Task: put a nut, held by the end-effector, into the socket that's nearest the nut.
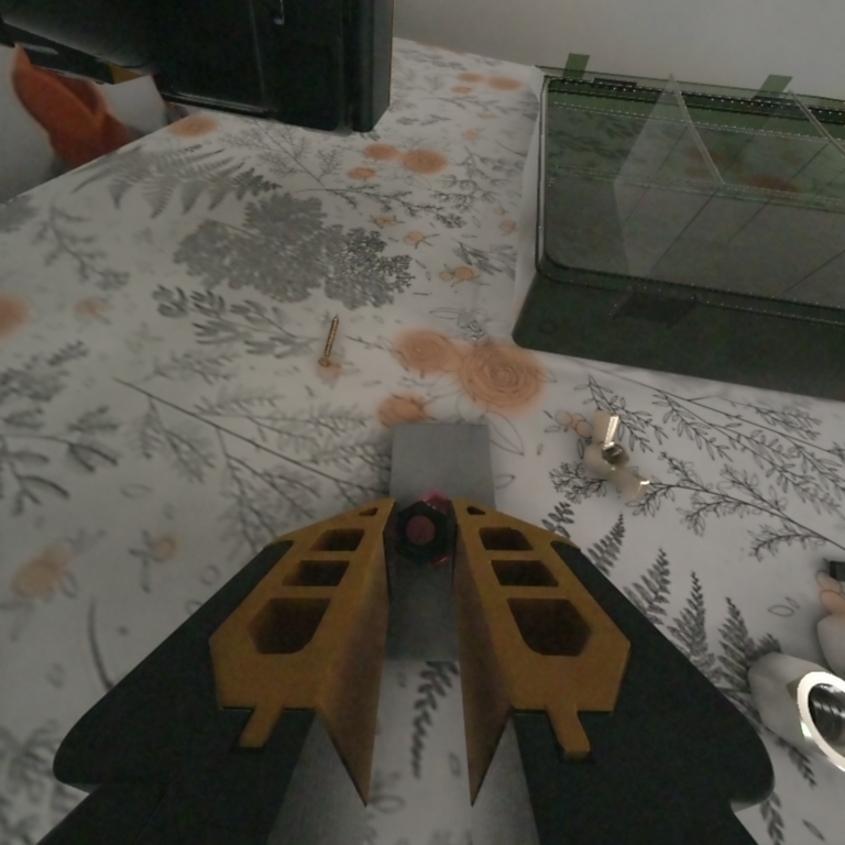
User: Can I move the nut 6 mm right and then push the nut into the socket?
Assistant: Not yet. Swing the nut's tail end 2 degrees right and 10 degrees up in the image, pivoting on its leading end. Then make that move, and slide it straight in.
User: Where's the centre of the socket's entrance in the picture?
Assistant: [435, 527]
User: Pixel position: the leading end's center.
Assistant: [420, 529]
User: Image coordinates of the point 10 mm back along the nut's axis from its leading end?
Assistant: [420, 532]
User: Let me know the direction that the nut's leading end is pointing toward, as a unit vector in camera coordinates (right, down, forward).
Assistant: [0.01, 0.26, 0.96]
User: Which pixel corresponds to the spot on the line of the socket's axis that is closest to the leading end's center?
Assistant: [436, 526]
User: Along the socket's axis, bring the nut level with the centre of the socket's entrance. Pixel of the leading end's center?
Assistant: [420, 530]
